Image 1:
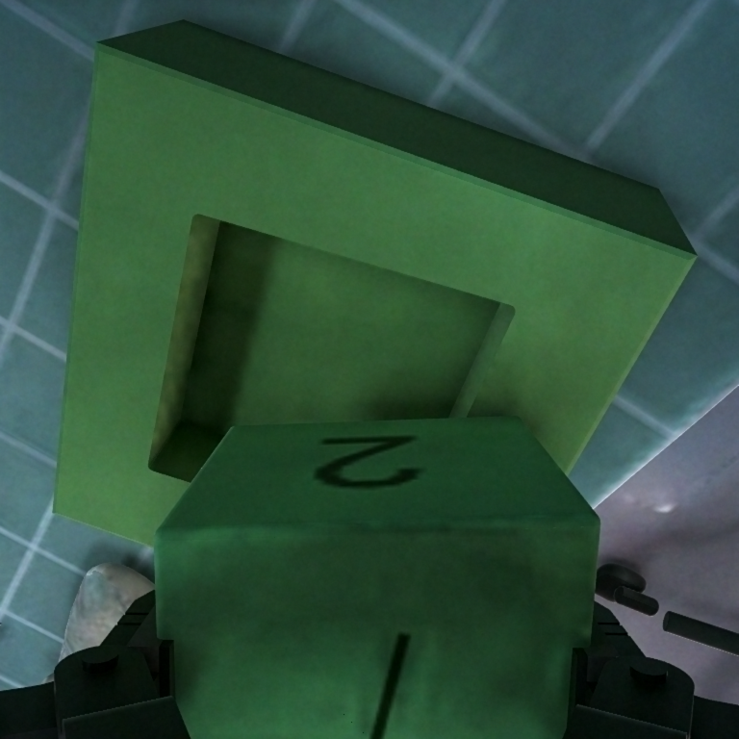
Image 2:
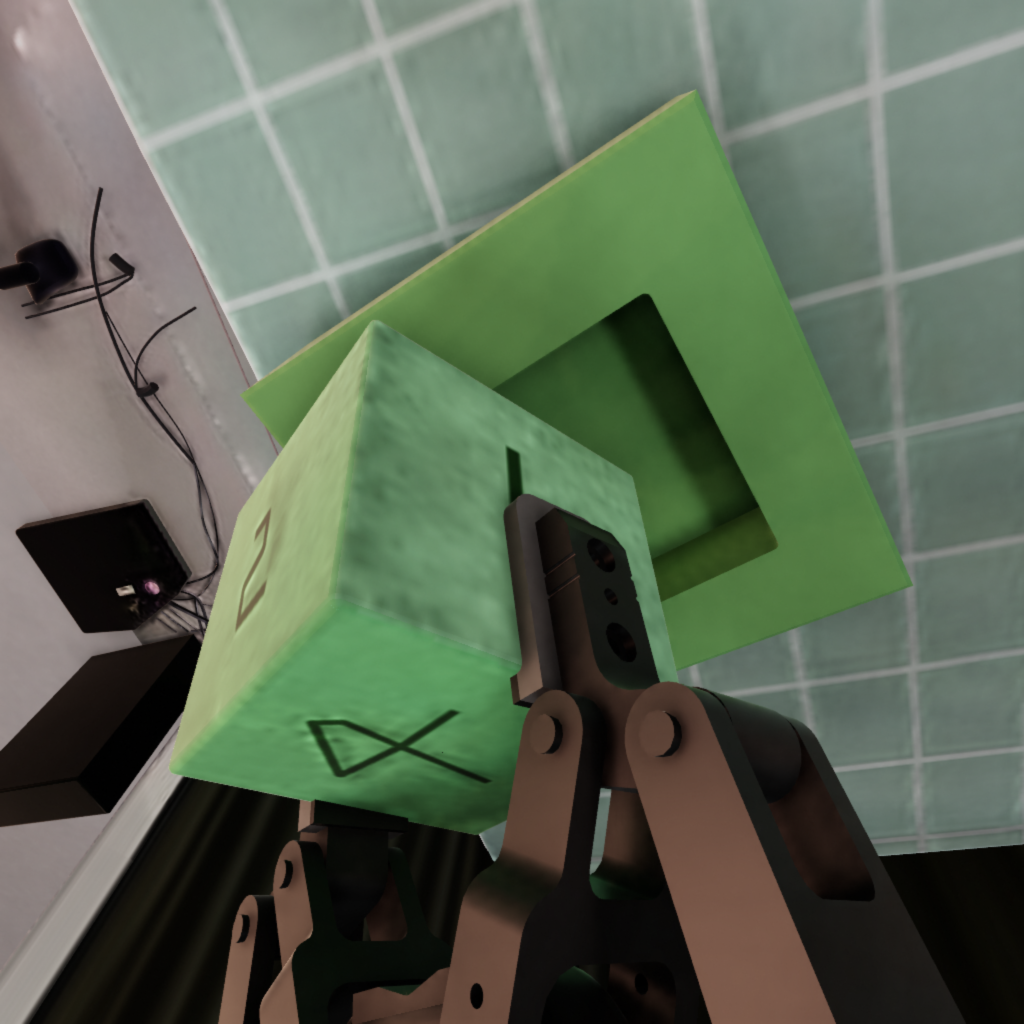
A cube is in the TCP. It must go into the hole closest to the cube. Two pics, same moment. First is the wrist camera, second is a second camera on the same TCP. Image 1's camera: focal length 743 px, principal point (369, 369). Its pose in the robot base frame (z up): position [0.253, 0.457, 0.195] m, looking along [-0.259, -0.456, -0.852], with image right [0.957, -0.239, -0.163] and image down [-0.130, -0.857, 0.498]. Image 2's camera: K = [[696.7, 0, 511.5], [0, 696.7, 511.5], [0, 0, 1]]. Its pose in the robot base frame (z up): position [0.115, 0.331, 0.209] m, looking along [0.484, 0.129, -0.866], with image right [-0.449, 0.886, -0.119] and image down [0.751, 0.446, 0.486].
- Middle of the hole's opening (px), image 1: (311, 397)
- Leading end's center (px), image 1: (371, 562)
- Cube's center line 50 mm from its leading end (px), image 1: (371, 686)
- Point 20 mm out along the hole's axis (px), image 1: (290, 445)
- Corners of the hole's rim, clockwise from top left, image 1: (196, 196), (516, 309), (401, 556), (147, 468)
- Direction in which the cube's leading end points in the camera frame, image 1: [0.00, -0.18, 0.98]
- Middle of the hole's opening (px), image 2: (591, 499)
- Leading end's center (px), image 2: (435, 494)
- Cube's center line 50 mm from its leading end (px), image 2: (429, 686)
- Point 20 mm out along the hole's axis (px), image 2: (589, 538)
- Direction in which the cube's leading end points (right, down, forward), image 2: [-0.05, -0.75, 0.66]
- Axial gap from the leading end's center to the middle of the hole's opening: 18.3 mm
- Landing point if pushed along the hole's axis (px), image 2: (450, 462)
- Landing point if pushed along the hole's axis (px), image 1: (383, 511)
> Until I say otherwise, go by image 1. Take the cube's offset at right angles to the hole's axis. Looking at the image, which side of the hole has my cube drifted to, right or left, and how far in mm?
Right, 25.9 mm
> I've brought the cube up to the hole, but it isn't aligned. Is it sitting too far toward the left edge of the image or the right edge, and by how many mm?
The right edge, 25.9 mm
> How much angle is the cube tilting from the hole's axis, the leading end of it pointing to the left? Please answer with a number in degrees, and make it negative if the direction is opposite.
+3.3
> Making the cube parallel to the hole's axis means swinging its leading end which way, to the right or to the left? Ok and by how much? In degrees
Right, 3.3 degrees
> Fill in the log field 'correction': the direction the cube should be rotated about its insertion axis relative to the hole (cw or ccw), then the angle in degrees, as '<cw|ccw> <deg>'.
cw 17.5
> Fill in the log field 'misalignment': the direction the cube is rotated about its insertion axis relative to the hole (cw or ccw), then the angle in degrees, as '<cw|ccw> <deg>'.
ccw 17.5
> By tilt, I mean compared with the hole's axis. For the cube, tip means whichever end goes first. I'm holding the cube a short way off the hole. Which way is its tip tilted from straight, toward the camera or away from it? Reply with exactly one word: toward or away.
away
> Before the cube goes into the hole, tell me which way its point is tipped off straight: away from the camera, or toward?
Away
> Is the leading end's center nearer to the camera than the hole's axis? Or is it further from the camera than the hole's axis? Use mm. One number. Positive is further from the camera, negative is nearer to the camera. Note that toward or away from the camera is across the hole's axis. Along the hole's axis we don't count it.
+28.1
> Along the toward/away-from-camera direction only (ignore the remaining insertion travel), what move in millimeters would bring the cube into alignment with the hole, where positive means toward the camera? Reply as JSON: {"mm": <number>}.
{"mm": 28.1}
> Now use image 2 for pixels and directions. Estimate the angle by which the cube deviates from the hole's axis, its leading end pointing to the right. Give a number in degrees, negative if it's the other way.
-13.0
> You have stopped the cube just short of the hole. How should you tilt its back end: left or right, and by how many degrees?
Left, 13.0°
